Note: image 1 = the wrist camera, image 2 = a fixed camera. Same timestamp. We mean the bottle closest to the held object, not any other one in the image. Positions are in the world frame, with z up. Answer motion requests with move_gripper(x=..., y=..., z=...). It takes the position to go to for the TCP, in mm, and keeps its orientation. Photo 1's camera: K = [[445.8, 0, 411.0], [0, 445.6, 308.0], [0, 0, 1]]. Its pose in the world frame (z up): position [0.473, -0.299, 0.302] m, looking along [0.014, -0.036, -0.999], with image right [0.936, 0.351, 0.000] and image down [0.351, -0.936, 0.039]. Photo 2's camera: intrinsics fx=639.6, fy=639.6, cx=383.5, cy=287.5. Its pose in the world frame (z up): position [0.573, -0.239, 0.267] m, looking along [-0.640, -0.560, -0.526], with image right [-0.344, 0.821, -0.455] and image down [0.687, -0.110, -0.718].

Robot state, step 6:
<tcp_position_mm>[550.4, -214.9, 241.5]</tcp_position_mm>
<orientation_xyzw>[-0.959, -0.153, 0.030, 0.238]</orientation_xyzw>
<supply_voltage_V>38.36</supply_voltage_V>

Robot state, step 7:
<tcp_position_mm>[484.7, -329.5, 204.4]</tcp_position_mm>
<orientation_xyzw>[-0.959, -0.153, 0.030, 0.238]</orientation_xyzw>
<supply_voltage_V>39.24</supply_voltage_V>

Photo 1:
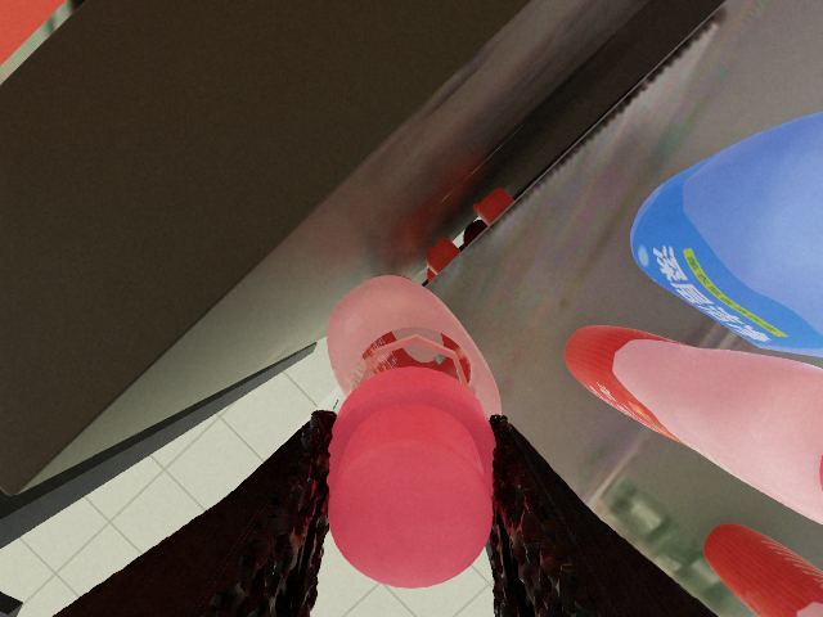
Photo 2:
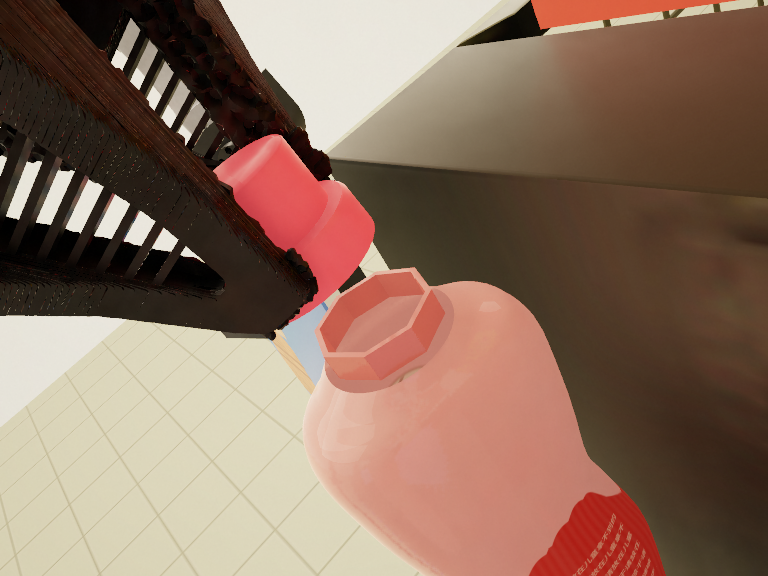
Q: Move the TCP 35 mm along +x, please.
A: move_gripper(x=519.7, y=-329.5, z=204.4)
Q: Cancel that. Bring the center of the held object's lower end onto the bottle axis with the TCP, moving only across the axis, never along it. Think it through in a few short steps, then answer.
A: Now at [484.7, -329.5, 204.4]
Move by [-2.1, 7.2, 0.0]
x: 484.7 - 2.1 = 482.6
y: -329.5 + 7.2 = -322.3
z: 204.4 + 0.0 = 204.4
Final answer: move_gripper(x=482.6, y=-322.3, z=204.4)
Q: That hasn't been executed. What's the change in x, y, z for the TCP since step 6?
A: [-65.7, -114.6, -37.1]
